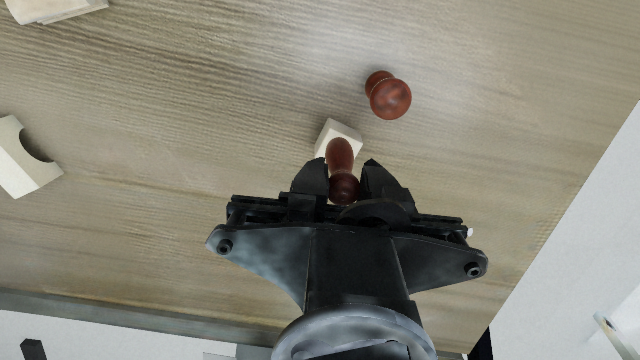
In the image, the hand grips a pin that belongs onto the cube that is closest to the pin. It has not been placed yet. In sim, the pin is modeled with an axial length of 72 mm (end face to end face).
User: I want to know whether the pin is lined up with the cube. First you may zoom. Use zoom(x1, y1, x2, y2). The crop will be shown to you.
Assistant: zoom(250, 60, 410, 220)
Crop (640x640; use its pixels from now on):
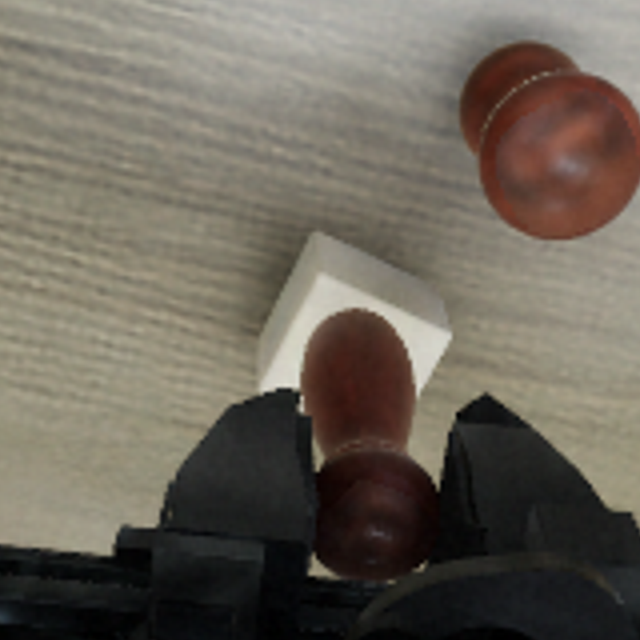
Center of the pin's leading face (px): (354, 353)
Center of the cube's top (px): (354, 365)
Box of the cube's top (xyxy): [255, 271, 455, 453]
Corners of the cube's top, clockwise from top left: (319, 271), (455, 335), (386, 453), (255, 394)
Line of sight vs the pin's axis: 19°
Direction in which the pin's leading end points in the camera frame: [0.02, -0.42, 0.91]
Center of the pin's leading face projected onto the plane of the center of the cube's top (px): (348, 300)

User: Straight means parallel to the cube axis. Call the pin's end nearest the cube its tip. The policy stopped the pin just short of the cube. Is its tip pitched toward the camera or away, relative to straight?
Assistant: Its tip is pitched away from the camera.

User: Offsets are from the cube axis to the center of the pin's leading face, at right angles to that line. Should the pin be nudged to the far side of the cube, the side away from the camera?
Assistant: Yes
